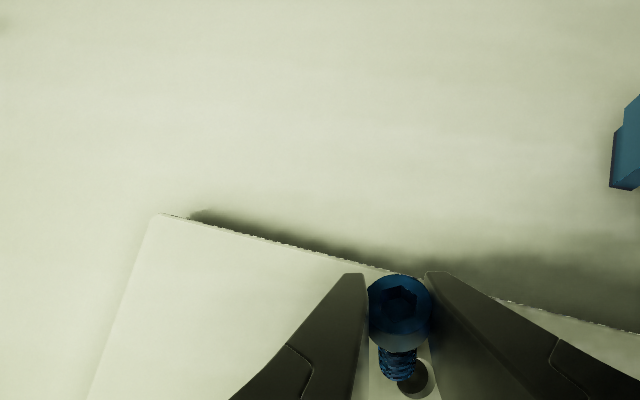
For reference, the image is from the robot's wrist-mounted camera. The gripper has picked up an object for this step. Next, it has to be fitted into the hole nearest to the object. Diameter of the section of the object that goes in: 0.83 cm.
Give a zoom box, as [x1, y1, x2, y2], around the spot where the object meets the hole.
[350, 270, 480, 400]
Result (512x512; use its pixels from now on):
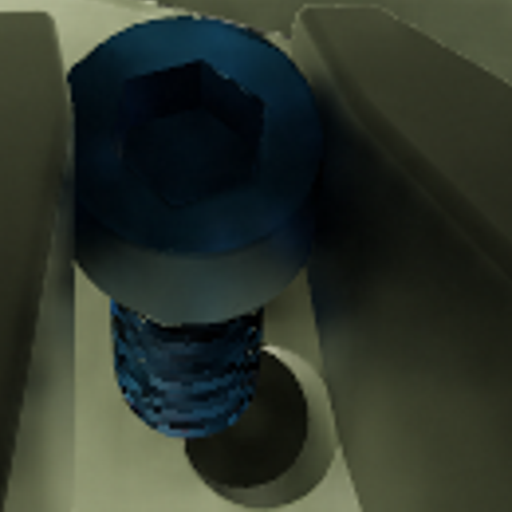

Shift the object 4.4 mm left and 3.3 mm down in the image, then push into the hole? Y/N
No. That move goes the wrong way. Swing the object's back end 2.2° right and 24.0° down in the image, pivoting on its leading end. Move the object 4.4 mm right and 3.3 mm down in the image. Then guide it straight in.
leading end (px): (185, 367)
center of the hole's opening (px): (259, 425)
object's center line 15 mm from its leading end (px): (186, 251)
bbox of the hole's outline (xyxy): [182, 345, 337, 506]
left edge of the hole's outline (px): (182, 425)
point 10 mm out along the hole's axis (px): (277, 434)

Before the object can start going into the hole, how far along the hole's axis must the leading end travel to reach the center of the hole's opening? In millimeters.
Unclear from nearly end-on: probably 0 to 14 mm. A side view would settle it.
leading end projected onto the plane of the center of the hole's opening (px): (181, 366)
